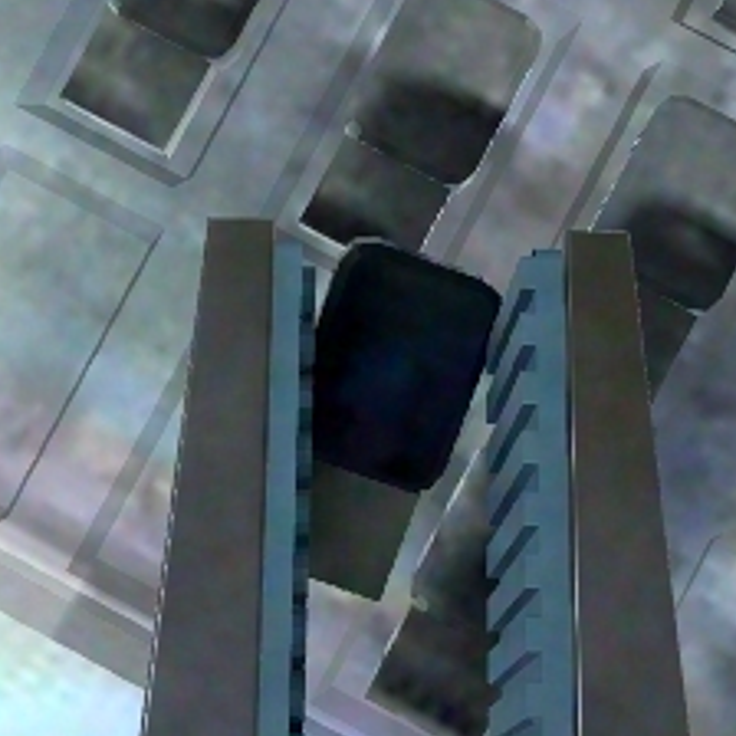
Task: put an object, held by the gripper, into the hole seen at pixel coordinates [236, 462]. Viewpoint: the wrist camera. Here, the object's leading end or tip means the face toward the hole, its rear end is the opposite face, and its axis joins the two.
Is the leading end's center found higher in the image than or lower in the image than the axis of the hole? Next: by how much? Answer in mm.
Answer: Higher, 4.8 mm

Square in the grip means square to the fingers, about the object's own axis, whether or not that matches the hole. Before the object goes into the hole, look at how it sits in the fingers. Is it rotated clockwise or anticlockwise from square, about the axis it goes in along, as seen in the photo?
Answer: It's rotated clockwise from square.

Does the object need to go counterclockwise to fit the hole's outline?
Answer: No

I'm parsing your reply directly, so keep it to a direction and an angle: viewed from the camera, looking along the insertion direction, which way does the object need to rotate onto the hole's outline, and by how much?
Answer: clockwise 8.1°

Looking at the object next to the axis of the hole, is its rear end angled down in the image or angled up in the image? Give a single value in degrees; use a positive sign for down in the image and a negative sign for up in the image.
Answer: 12.8

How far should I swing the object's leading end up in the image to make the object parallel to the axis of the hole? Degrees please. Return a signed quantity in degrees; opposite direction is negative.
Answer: -12.8
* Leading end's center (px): (370, 409)
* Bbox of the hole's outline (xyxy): [66, 264, 404, 665]
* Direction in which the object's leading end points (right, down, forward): [-0.01, -0.15, 0.99]
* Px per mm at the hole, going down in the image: 10.1
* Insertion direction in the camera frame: [0.02, 0.08, 1.00]

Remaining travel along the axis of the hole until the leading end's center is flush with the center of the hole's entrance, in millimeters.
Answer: Can't tell exactly from nearly end-on: probably 9 to 27 mm. A look from the side would settle it.
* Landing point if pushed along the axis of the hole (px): (370, 414)
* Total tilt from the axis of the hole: 12.9°
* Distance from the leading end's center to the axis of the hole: 14.2 mm
